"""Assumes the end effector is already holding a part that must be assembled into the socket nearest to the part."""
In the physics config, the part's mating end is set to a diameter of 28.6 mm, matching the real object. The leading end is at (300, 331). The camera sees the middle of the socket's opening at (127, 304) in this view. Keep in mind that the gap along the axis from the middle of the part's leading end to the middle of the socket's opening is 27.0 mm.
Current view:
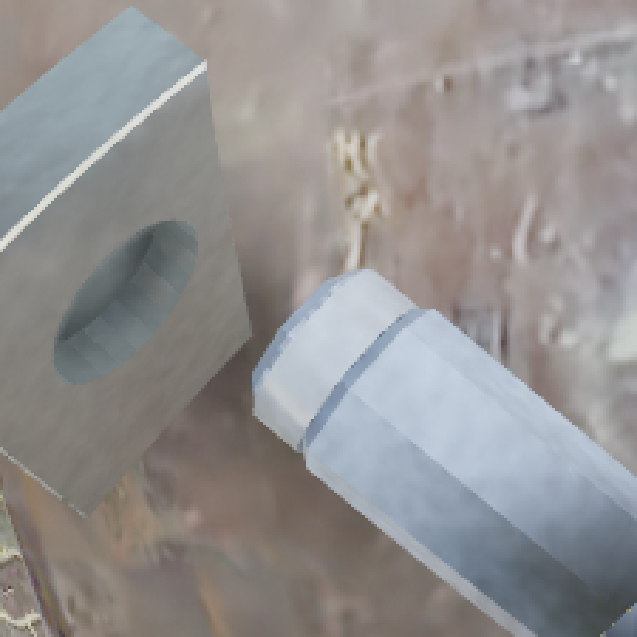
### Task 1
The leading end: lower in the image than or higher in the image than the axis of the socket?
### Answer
Higher

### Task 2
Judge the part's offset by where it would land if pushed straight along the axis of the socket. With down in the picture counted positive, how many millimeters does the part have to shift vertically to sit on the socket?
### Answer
14.6 mm

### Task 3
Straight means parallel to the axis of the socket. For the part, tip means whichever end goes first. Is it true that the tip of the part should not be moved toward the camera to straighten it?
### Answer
Yes

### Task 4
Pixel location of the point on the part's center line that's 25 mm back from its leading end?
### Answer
(423, 433)

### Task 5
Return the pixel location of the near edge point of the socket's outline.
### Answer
(88, 276)

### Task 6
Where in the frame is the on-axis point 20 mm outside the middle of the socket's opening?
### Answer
(210, 378)

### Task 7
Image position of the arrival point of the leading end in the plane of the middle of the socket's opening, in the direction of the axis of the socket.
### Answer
(183, 232)

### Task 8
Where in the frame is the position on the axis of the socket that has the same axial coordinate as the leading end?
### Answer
(242, 406)
